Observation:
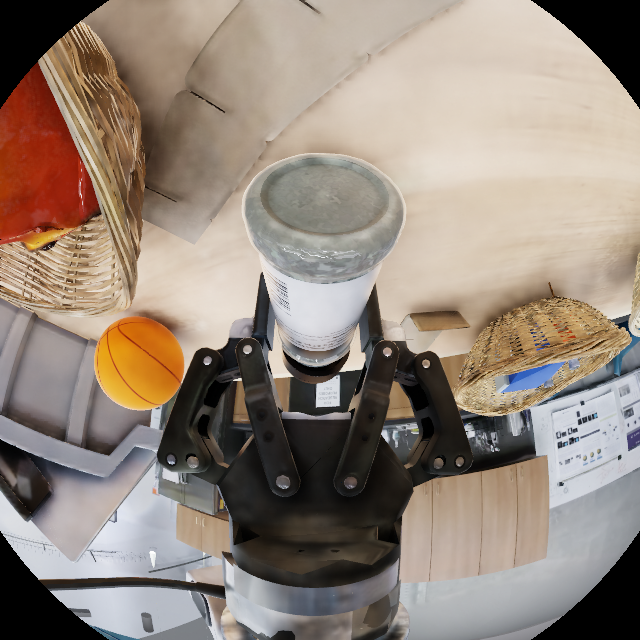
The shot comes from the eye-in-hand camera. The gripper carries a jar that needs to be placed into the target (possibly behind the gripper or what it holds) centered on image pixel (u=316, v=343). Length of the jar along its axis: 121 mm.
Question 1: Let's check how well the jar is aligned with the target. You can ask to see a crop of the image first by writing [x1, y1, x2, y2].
[180, 150, 480, 450]
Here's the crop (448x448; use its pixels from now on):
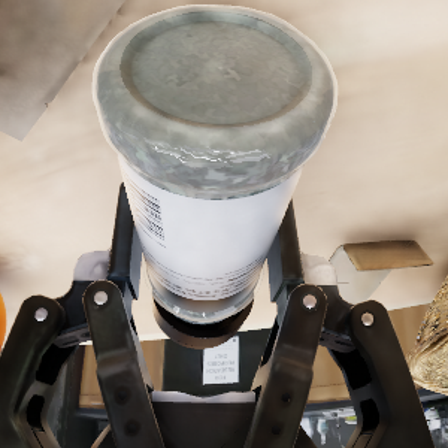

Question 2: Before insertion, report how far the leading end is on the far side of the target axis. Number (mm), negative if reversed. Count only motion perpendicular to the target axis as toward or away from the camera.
-1

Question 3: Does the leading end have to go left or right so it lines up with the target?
Right

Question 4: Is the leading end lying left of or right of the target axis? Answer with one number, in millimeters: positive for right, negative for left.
-2

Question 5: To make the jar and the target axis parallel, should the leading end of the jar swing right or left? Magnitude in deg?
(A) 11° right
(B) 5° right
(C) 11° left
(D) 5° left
D

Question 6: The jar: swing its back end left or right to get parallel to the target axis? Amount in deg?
Right, 5°

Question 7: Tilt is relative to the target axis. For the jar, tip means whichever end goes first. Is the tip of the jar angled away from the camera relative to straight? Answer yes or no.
yes

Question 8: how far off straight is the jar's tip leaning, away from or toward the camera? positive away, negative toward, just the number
+7°
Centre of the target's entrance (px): (204, 288)
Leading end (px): (202, 280)
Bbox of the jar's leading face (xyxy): [157, 239, 247, 324]
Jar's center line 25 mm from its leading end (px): (203, 258)
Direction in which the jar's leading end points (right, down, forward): [-0.04, 0.41, 0.91]
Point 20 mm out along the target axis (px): (210, 269)
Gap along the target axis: 9 mm
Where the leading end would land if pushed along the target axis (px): (199, 288)
